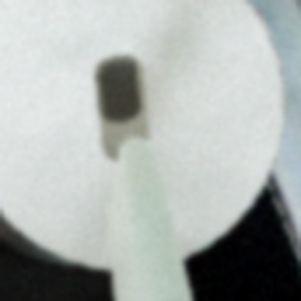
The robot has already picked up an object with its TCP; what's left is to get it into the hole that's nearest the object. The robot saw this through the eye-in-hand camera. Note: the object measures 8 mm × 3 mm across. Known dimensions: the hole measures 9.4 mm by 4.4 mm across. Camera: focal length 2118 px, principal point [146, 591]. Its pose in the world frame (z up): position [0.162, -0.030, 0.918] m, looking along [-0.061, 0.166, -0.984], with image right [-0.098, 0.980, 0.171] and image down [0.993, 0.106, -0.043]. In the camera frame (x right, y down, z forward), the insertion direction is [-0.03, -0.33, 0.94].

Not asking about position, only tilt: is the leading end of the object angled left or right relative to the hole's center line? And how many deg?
0°
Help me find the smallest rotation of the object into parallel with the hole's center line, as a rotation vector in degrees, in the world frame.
[0, -1, 0]
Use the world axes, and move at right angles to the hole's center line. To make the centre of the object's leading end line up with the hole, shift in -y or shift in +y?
-y
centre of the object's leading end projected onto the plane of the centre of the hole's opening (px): [124, 146]
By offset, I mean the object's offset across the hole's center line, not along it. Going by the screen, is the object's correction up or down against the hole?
The correction is up on the screen.
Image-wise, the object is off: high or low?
Low
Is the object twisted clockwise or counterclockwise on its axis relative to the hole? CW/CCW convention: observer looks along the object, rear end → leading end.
clockwise
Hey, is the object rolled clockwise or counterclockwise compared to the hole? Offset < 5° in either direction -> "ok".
clockwise
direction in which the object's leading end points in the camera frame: [-0.03, -0.35, 0.93]
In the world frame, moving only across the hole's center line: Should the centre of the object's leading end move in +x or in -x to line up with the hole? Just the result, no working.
-x
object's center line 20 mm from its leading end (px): [139, 237]
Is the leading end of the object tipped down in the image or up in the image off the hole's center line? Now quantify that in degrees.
up, 1°
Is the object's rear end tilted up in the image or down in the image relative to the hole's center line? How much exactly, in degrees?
down, 1°
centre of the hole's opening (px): [122, 108]
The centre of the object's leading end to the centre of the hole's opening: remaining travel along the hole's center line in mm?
Hard to tell when looking along the axis: roughly 10 to 31 mm. A look from the side would settle it.
